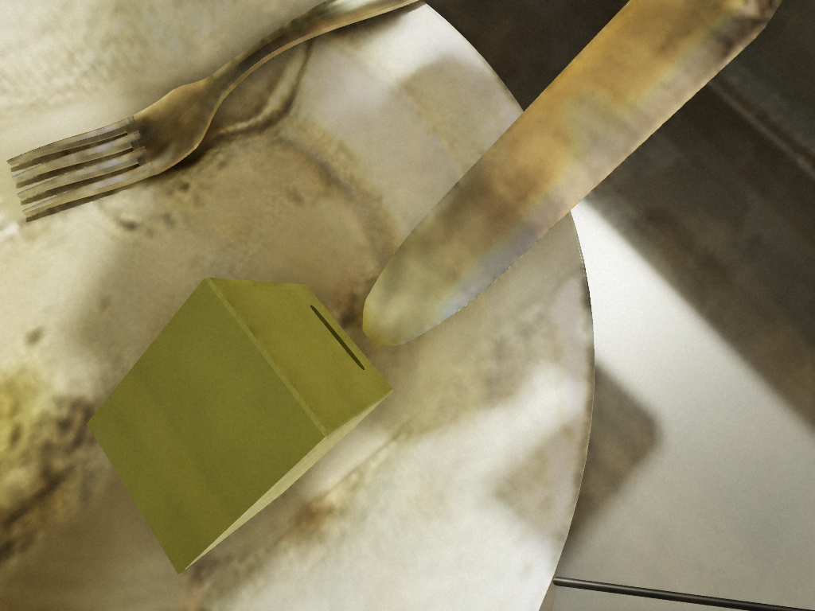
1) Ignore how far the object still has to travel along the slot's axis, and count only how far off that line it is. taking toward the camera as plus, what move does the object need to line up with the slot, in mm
-5.1 mm
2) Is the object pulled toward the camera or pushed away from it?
pulled
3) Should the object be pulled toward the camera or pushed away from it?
pushed
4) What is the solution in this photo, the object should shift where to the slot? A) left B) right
A
